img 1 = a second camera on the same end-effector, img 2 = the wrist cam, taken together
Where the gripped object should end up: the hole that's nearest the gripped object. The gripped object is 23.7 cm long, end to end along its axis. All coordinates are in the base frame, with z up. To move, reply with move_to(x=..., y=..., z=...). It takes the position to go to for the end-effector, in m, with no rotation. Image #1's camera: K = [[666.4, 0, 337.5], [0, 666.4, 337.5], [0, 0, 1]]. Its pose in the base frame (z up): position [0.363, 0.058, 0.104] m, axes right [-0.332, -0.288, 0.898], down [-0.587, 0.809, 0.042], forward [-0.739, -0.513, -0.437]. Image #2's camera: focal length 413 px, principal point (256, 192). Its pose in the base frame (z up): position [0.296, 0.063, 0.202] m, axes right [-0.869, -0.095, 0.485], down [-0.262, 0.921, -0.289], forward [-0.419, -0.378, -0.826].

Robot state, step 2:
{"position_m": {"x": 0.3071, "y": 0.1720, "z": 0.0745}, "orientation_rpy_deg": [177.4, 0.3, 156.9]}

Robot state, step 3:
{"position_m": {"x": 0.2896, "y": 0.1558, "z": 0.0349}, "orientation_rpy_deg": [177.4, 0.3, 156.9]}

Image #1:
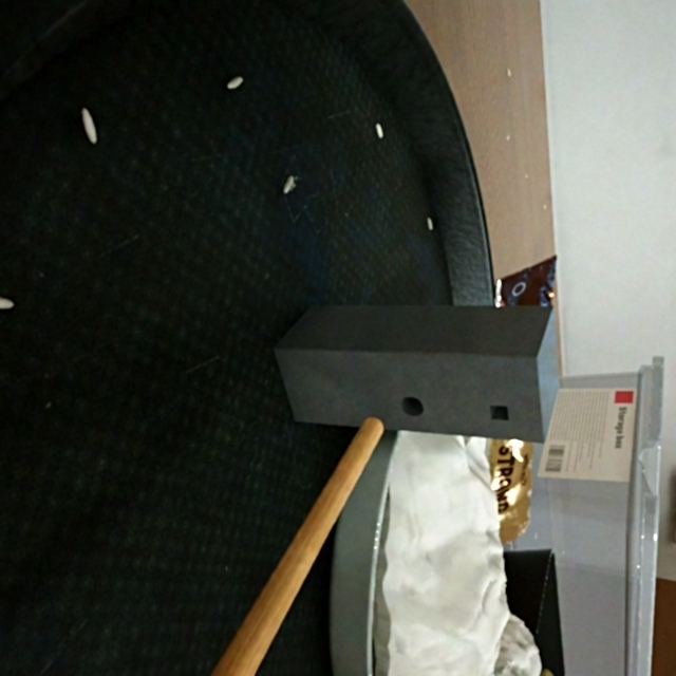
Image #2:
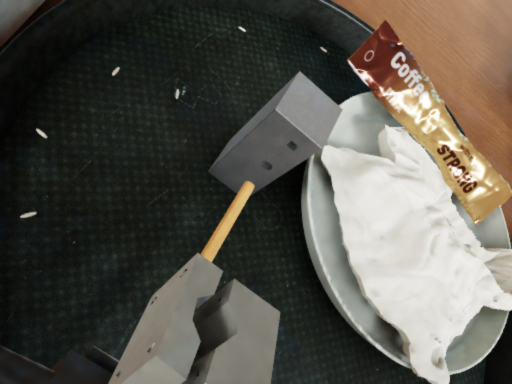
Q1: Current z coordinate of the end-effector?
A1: 0.0349
